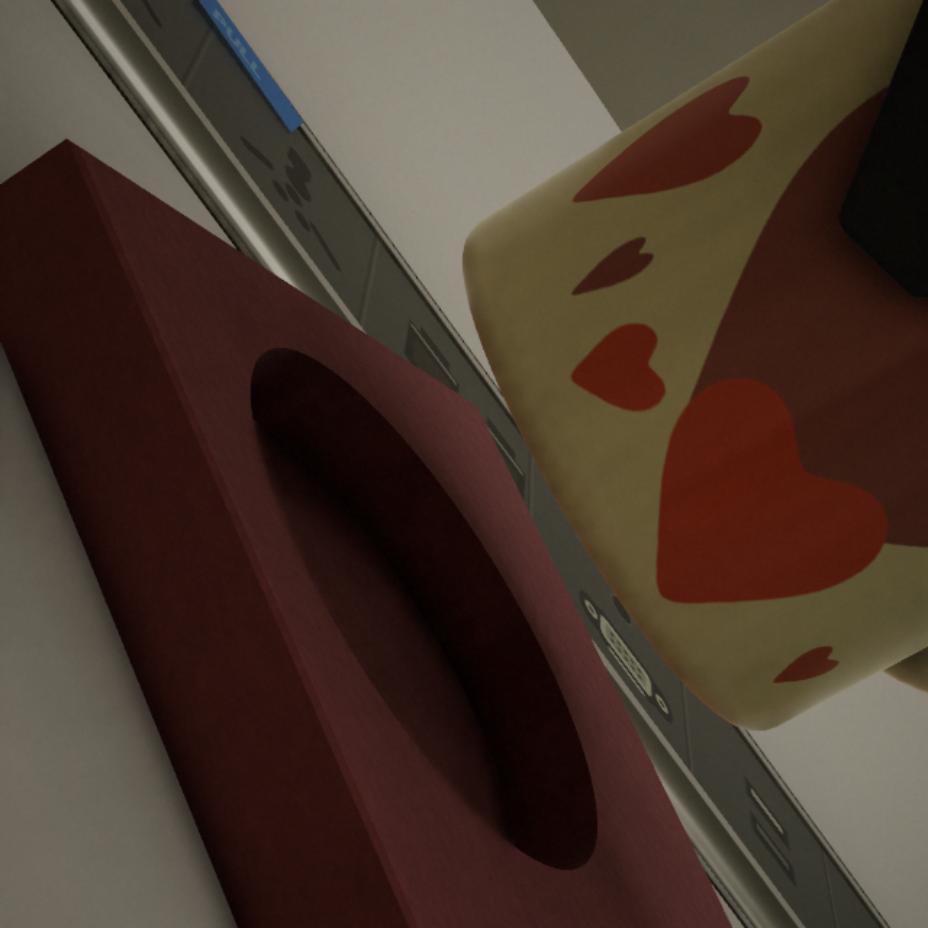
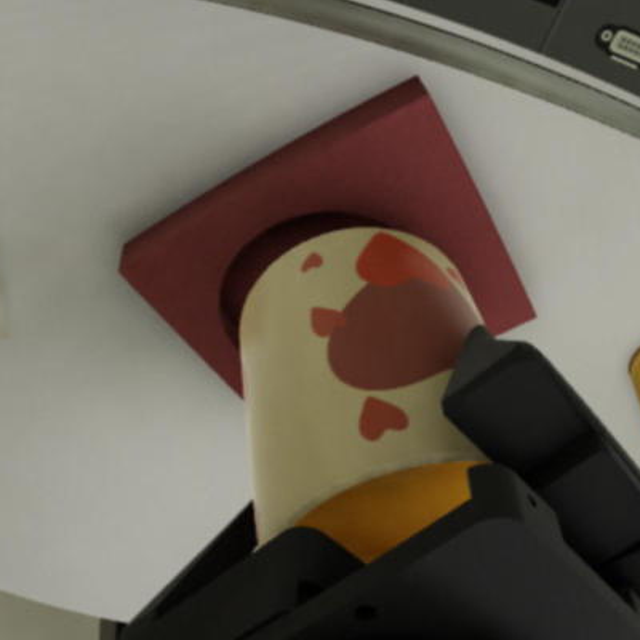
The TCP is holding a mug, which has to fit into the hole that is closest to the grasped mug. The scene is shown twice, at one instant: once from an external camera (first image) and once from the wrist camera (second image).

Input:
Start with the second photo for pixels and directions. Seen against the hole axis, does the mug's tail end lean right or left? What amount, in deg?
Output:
right, 2°
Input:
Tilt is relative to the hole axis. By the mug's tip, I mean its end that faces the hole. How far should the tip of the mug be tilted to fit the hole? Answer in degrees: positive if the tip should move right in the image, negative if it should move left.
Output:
+2°
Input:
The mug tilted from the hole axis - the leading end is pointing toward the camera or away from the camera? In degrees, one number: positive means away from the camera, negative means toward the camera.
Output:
-1
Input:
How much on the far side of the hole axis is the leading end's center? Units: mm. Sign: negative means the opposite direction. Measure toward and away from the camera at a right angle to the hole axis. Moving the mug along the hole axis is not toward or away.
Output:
-10.2
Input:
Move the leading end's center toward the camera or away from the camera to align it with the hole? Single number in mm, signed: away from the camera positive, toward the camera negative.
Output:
10.2
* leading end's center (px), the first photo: (609, 483)
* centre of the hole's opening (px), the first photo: (430, 603)
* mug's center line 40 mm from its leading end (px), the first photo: (862, 337)
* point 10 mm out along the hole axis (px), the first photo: (491, 565)
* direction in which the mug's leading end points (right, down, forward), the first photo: [-0.84, 0.49, 0.23]
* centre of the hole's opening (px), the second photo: (324, 302)
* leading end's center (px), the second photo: (354, 320)
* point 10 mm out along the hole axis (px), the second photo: (327, 318)
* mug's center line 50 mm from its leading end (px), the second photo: (382, 425)
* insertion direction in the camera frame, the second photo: [-0.16, -0.74, 0.66]
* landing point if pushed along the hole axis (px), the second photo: (344, 276)
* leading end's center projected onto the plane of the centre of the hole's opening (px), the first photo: (449, 582)
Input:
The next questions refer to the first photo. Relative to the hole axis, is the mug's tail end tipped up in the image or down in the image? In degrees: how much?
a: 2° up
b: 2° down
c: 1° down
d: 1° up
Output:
b
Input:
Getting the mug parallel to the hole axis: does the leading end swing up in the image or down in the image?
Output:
down
